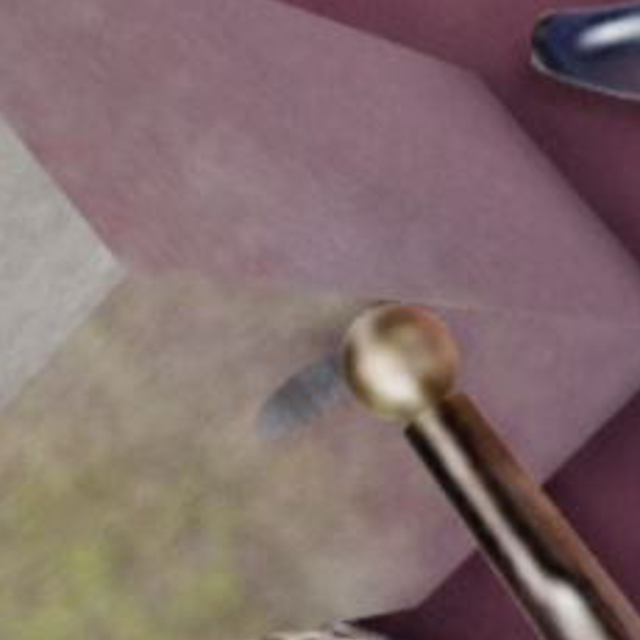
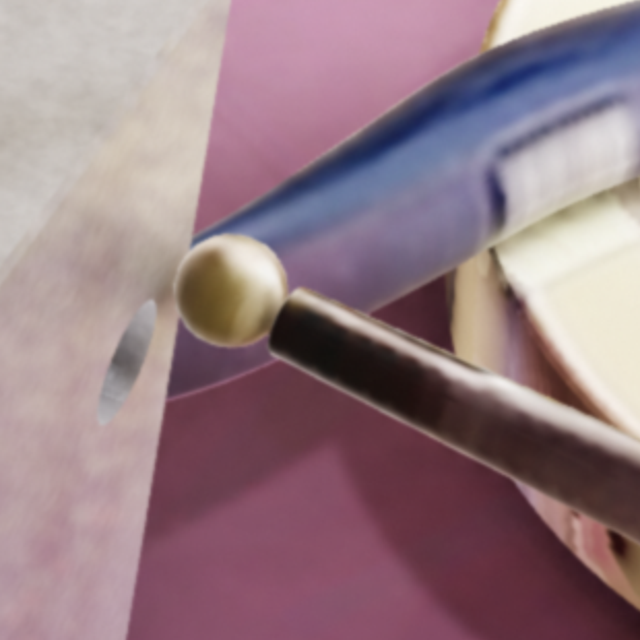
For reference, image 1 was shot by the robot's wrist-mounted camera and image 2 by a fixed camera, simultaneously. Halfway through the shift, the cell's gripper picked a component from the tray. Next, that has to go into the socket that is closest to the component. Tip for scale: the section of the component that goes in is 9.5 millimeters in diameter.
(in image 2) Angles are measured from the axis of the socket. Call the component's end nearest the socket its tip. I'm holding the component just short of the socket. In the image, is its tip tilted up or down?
Up

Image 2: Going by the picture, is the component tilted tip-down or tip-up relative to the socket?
tip-up

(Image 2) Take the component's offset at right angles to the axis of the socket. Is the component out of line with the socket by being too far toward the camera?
No

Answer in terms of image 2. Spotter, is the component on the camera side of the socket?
No

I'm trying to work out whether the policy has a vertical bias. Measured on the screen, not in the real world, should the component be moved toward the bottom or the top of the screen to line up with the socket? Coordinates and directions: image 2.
Bottom

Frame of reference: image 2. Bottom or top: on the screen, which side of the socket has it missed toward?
top
